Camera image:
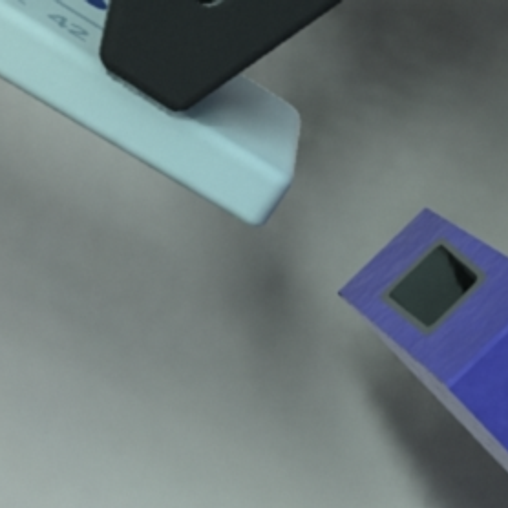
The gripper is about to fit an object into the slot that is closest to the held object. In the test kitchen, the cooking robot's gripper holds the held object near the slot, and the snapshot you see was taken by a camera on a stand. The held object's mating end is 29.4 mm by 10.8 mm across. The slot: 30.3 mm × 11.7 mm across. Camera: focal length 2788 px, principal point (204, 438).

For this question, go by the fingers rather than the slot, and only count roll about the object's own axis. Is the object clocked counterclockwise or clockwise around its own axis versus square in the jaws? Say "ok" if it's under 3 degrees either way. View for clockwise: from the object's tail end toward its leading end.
Clockwise

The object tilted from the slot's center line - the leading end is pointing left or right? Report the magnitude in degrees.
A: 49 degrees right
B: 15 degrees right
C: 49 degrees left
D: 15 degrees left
B

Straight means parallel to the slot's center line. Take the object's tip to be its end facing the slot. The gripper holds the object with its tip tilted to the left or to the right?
The tip is tilted to the right.

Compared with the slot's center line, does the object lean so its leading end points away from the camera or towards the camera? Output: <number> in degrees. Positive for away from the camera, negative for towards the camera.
1

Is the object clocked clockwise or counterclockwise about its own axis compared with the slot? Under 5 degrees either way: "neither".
Clockwise
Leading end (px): (286, 172)
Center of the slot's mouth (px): (434, 284)
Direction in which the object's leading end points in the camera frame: [0.84, 0.49, 0.23]
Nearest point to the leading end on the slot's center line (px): (309, 151)
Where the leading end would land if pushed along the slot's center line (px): (412, 305)
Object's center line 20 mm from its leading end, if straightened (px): (196, 77)
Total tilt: 15 degrees
